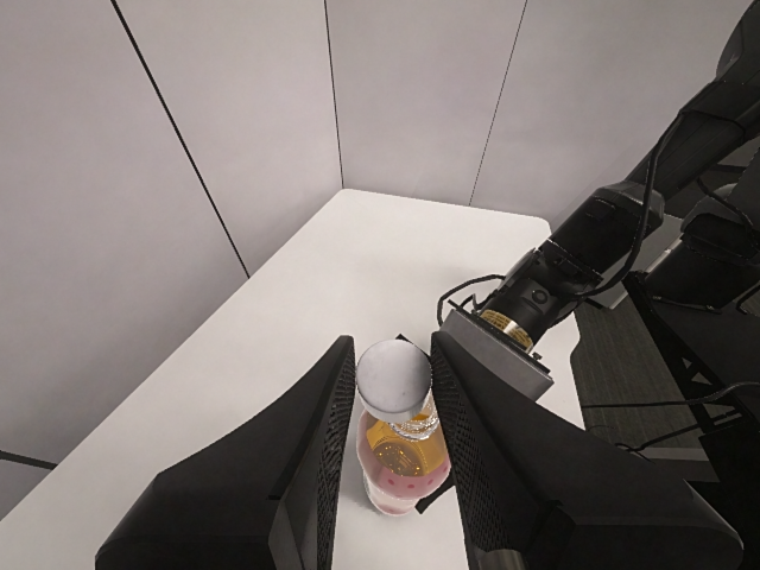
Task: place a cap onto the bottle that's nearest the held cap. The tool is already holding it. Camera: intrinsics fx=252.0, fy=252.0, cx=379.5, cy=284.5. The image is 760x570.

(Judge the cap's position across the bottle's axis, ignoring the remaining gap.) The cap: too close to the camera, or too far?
Too close
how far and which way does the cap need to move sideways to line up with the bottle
10.0 mm right
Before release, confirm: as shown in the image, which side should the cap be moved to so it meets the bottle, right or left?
Right
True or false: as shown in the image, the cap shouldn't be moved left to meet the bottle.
True
